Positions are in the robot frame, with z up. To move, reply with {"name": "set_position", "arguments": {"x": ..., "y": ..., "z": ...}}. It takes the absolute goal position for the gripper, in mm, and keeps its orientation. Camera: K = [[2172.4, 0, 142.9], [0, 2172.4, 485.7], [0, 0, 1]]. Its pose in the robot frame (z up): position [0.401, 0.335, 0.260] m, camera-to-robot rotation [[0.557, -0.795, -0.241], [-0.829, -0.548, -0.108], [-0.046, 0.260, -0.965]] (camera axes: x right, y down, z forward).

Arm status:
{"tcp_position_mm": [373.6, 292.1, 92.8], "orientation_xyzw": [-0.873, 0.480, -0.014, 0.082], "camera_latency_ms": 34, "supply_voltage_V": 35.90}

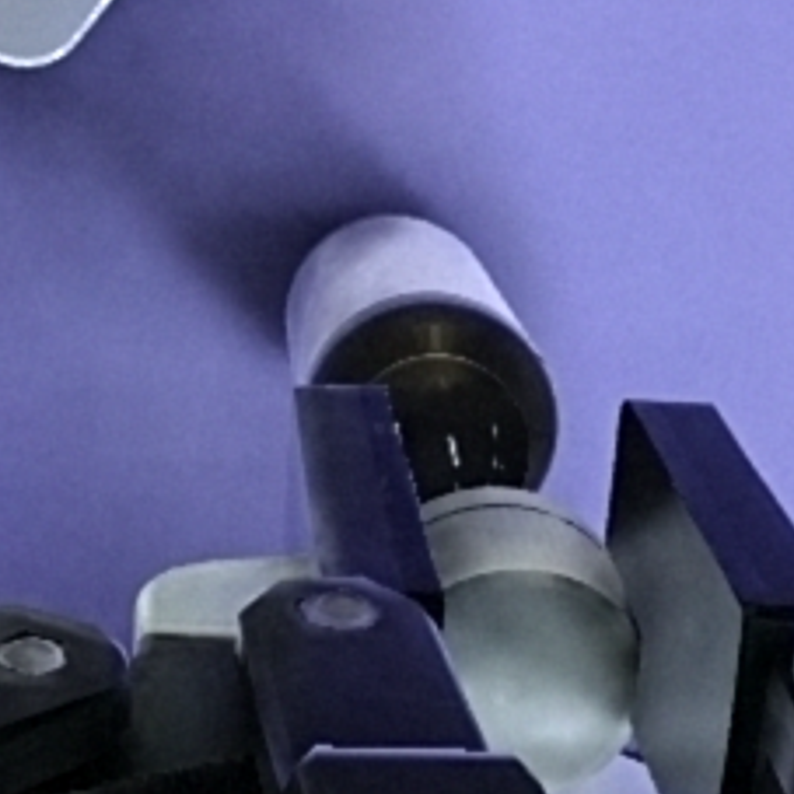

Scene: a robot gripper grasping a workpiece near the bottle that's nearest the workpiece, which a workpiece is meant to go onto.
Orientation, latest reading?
[-0.873, 0.480, -0.014, 0.082]
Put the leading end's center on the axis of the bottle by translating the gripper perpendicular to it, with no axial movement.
{"name": "set_position", "arguments": {"x": 378.6, "y": 298.0, "z": 92.8}}
